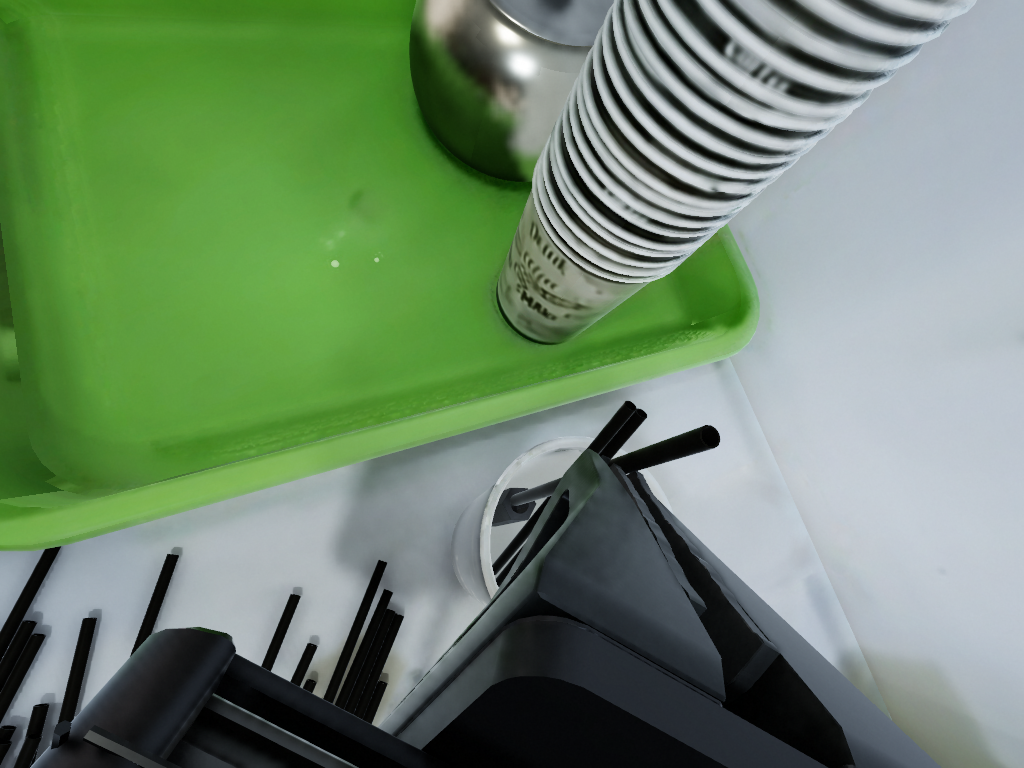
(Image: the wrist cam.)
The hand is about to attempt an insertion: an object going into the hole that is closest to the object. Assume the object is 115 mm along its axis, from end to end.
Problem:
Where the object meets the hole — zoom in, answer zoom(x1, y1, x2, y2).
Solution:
zoom(460, 450, 560, 550)
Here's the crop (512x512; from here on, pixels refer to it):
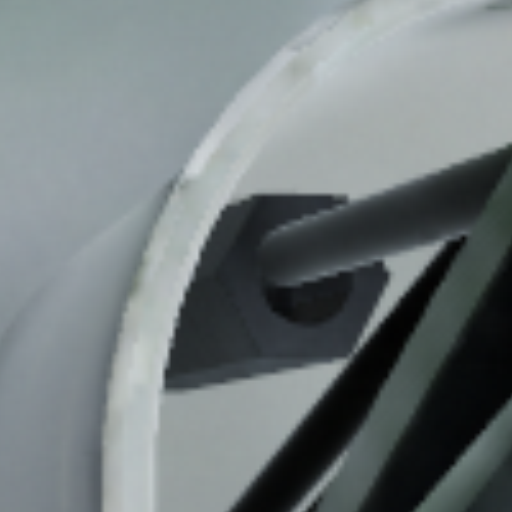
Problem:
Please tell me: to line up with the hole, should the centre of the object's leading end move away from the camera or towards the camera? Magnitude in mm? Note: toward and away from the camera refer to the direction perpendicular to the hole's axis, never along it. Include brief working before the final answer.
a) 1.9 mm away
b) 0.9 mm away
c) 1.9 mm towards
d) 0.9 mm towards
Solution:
Leading end at [284, 257], hole at [305, 274]
Gap along the axis ≈ 2.1 mm
Pushed straight in, it lands at [276, 259]
Its miss has a component of 24.2 px towards the camera
Scale that way ≈ 12.63 px/mm
Offset = 24.2 / 12.63 = 1.9 mm
=> a
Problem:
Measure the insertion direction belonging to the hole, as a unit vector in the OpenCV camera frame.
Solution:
[-0.30, 0.31, 0.90]
